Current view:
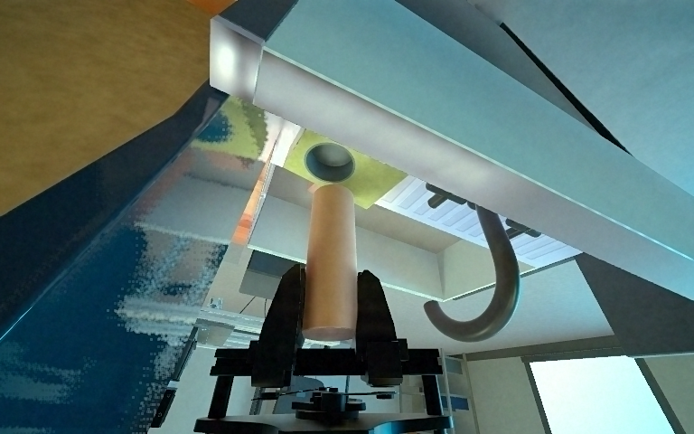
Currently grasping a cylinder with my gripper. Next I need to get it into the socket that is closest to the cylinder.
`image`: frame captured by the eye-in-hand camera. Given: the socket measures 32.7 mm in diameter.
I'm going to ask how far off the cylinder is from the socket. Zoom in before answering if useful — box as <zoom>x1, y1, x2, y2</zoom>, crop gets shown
<zoom>180, 80, 450, 350</zoom>
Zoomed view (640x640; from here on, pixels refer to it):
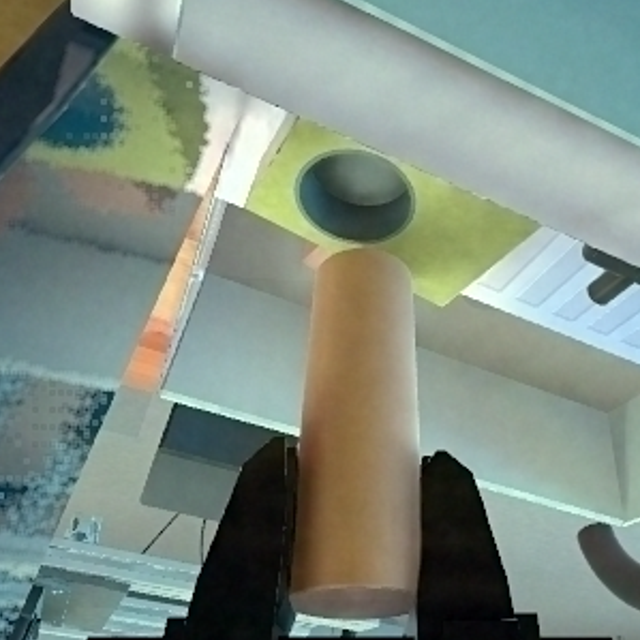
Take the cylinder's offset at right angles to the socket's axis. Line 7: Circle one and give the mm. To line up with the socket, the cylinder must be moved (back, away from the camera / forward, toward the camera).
Forward, toward the camera, 17 mm
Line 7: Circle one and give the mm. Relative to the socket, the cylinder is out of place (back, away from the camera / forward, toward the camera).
Back, away from the camera, 17 mm
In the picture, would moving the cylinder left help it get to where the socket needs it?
Yes
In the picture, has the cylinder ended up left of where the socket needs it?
No
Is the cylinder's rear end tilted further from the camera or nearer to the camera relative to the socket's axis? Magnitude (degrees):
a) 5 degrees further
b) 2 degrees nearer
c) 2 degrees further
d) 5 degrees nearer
b
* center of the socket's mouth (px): (355, 200)
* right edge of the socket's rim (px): (410, 211)
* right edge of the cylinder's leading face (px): (411, 287)
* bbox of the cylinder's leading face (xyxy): [315, 247, 412, 313]
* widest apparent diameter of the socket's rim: 113 px
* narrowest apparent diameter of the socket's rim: 86 px
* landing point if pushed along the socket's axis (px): (369, 246)
